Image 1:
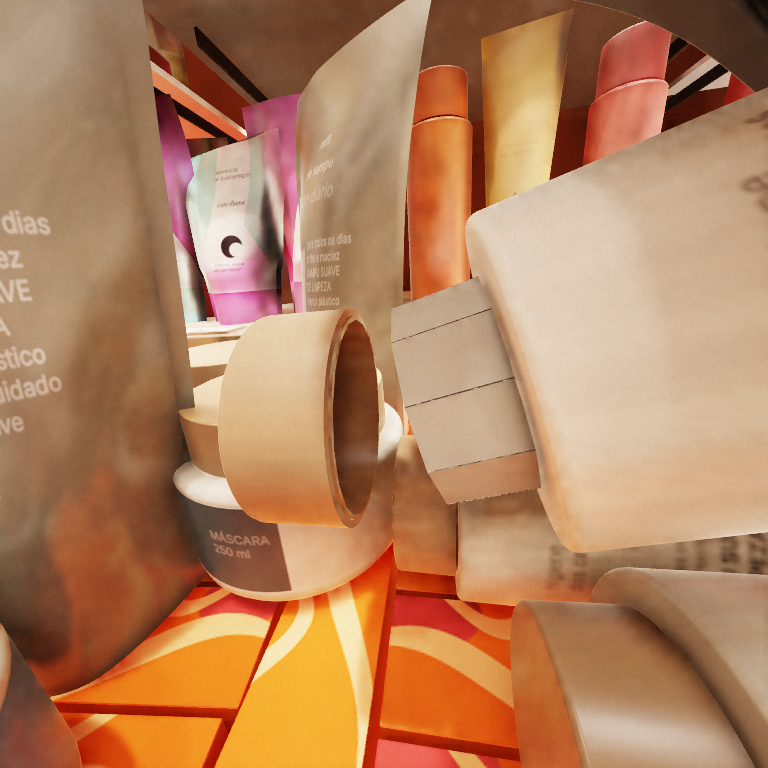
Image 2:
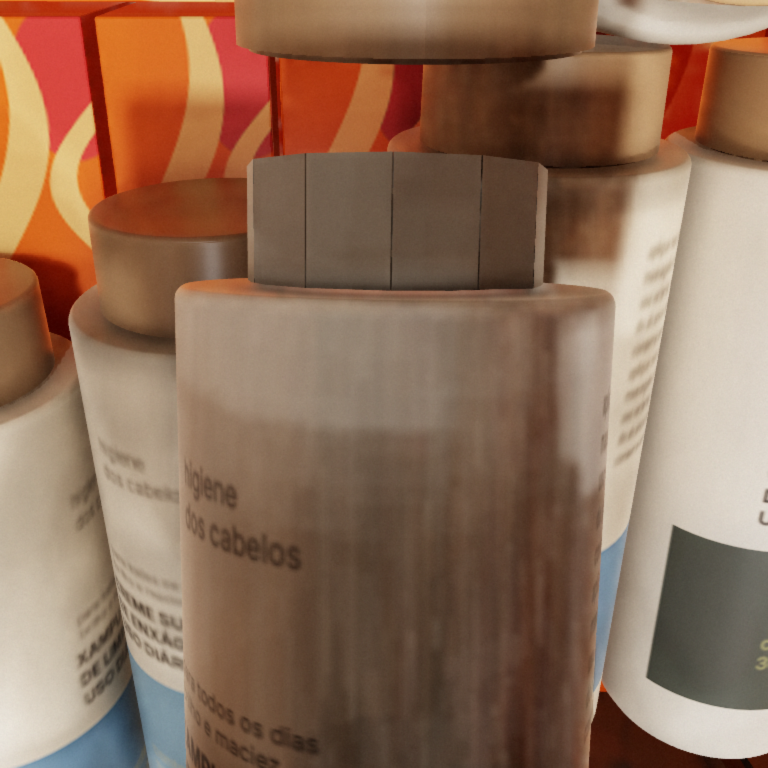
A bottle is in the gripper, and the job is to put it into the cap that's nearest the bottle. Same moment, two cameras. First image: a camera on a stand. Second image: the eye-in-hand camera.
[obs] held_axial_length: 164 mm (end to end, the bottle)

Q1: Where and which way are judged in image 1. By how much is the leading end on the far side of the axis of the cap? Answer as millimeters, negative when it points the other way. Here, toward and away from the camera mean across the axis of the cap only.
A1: -4.1
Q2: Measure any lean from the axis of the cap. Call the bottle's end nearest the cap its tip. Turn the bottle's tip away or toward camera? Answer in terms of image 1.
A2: toward
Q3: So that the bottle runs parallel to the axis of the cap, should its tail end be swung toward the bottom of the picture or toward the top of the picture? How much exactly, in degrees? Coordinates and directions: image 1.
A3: 14 deg down
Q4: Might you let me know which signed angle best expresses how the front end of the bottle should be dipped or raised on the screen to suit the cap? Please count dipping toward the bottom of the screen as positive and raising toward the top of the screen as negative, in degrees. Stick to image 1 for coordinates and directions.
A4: -14°
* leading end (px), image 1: x=427, y=401
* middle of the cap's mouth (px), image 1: x=362, y=414
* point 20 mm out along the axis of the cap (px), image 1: x=455, y=413
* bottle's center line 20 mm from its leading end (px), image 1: x=532, y=373
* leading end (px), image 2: x=396, y=166
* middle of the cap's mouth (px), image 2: x=414, y=47
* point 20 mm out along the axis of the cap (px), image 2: x=412, y=200
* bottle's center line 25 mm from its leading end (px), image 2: x=393, y=354
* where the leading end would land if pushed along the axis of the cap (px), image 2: x=397, y=50
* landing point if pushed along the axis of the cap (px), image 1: x=357, y=402
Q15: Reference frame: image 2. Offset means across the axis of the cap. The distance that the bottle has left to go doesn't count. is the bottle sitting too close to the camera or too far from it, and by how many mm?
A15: too close to the camera, 4.4 mm
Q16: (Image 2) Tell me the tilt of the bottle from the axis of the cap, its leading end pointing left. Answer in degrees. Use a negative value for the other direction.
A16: 0
